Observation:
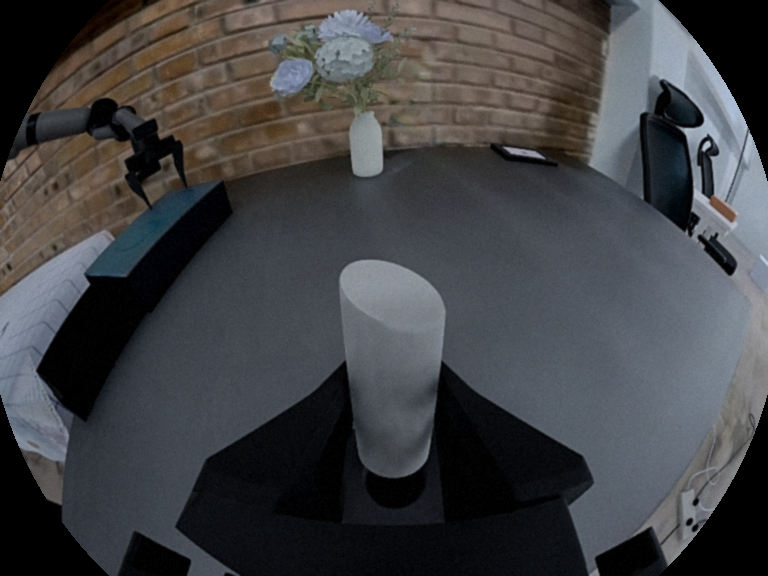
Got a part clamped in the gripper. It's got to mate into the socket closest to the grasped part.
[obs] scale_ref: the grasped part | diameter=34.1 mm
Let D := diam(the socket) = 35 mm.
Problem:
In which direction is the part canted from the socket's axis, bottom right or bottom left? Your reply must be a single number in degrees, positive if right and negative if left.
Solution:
-1
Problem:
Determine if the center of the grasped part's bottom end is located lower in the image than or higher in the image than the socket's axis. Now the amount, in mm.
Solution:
12.2 mm higher
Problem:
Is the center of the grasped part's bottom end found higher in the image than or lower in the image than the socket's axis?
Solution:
higher
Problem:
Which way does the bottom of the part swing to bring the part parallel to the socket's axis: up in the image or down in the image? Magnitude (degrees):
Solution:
23° up
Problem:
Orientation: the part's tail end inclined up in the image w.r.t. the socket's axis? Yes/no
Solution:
yes
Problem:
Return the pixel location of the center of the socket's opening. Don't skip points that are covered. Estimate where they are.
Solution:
(394, 477)
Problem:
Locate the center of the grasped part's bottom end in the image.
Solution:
(393, 450)
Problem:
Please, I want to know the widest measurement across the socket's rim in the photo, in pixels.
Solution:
65
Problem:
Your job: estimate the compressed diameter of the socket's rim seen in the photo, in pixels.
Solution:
60
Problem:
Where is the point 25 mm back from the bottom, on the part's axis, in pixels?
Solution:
(393, 417)
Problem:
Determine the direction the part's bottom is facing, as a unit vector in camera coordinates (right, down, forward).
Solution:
[0.02, 0.93, 0.36]
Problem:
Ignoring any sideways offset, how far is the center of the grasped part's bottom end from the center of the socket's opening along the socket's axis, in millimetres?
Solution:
Can't tell exactly when looking along the axis: about 7 to 24 mm. A look from the side would settle it.
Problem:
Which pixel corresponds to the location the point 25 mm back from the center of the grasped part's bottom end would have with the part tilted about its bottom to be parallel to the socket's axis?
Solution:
(393, 437)
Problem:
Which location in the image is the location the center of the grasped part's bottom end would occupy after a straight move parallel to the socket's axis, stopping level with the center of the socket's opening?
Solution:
(393, 457)
